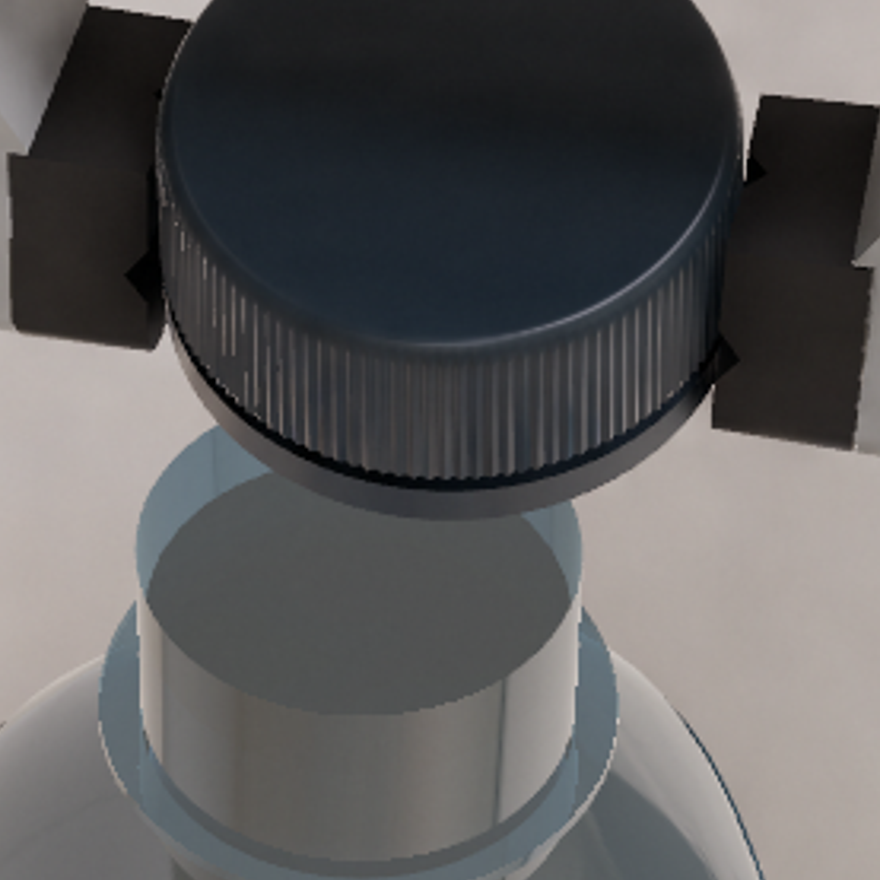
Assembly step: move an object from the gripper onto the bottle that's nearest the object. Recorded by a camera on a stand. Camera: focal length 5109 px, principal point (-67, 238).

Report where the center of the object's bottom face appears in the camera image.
(450, 279)
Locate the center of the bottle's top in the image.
(358, 546)
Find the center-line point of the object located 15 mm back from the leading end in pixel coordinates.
(449, 147)
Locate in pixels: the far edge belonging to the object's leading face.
(450, 54)
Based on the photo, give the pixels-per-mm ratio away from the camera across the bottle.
10.0
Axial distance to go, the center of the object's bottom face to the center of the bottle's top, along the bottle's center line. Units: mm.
31 mm
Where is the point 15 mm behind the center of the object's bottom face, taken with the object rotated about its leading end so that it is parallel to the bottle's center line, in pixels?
(453, 116)
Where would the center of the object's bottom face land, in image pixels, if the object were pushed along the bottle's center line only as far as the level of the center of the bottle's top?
(444, 588)
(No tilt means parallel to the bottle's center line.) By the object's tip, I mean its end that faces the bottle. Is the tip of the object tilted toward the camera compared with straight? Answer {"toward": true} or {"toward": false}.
{"toward": false}
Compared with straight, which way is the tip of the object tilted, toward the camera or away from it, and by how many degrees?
Away from the camera, 10°
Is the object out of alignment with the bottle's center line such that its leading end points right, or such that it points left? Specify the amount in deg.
right, 1 degree
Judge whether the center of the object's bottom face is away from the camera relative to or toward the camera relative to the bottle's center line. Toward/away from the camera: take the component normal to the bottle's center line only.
toward
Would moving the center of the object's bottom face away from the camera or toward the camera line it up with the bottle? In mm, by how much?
away, 4 mm
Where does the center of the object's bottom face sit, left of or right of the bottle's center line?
right
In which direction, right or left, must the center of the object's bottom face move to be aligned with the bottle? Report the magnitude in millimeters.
left, 6 mm
